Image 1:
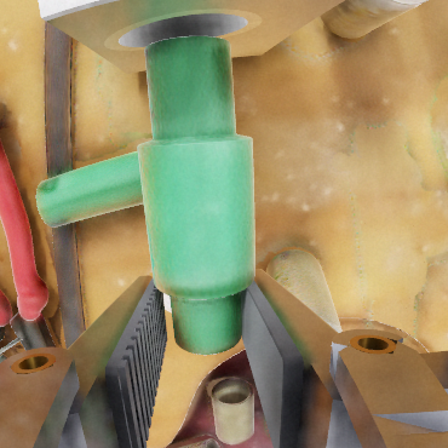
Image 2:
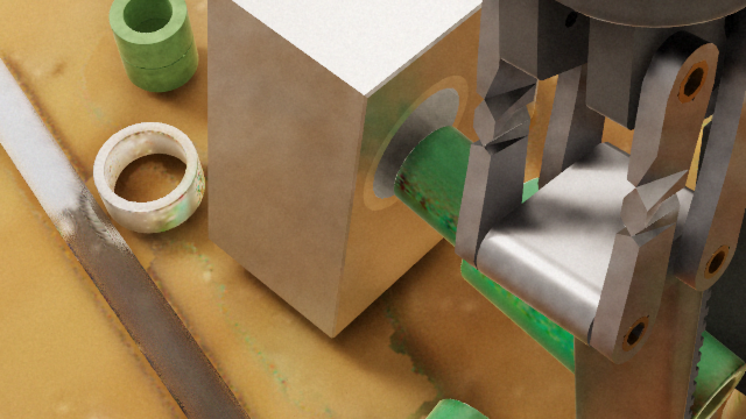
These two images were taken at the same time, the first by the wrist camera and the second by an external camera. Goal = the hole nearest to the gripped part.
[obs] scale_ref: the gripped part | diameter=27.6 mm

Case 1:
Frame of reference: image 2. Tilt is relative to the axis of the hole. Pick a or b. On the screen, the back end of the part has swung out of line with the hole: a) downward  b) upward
a

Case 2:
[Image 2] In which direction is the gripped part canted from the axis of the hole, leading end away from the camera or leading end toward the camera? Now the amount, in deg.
Away, 4°

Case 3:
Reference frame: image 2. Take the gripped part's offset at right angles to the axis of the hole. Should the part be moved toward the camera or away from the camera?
toward the camera

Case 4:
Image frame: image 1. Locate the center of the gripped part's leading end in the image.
[187, 44]

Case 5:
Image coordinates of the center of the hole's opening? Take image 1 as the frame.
[183, 31]

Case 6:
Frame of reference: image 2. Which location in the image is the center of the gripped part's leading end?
[425, 161]

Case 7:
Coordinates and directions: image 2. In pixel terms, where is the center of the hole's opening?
[416, 144]

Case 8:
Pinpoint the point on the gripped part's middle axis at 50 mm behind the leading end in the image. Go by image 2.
[597, 305]

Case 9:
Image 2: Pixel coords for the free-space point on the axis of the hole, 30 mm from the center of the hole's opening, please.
[525, 222]

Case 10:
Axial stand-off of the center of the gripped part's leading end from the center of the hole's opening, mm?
2.6 mm

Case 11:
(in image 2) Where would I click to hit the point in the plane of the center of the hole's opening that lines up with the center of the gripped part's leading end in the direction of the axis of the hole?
[416, 155]

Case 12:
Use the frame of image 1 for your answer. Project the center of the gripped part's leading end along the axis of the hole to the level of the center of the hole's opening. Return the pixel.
[185, 34]

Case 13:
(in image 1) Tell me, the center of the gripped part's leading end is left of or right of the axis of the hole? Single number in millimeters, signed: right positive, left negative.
0.4

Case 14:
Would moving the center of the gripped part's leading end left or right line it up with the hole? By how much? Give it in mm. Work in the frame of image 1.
Left, 0.4 mm
